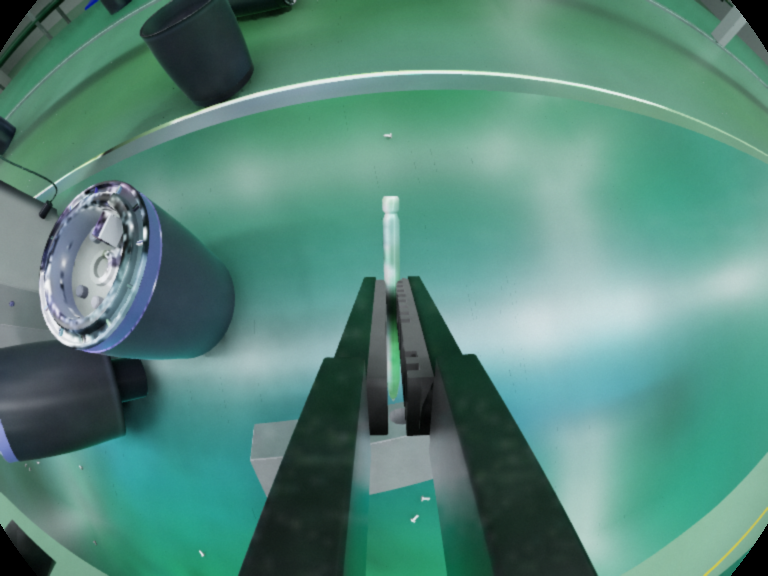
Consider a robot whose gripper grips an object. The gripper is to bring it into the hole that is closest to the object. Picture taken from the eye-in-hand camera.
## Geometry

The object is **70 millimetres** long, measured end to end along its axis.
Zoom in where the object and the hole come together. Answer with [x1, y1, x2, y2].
[320, 310, 460, 450]
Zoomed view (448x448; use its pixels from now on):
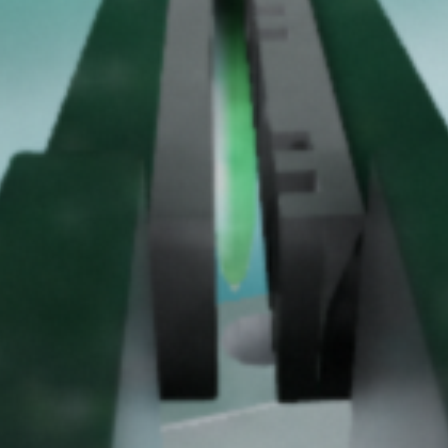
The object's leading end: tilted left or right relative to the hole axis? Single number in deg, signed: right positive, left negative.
-1.1
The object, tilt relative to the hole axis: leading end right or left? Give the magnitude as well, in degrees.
left, 1.1°
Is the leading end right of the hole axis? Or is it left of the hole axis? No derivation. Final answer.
left
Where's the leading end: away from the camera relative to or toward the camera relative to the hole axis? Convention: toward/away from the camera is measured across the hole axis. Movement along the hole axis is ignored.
away
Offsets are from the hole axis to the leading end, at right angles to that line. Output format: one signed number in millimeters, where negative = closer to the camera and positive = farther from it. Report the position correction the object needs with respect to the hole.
-1.6
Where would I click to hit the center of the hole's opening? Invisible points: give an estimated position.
(262, 339)
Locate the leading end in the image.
(234, 293)
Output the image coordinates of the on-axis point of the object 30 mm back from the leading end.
(232, 51)
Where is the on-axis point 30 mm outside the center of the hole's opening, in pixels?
(258, 108)
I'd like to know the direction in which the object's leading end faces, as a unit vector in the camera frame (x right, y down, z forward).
[0.02, 0.96, 0.29]
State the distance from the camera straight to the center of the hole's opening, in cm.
11.6 cm
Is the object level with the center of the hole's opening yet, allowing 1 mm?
no
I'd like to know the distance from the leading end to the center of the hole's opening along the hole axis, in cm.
0.57 cm
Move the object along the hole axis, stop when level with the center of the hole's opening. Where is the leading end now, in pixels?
(235, 330)
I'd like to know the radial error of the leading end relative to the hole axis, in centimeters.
0.34 cm
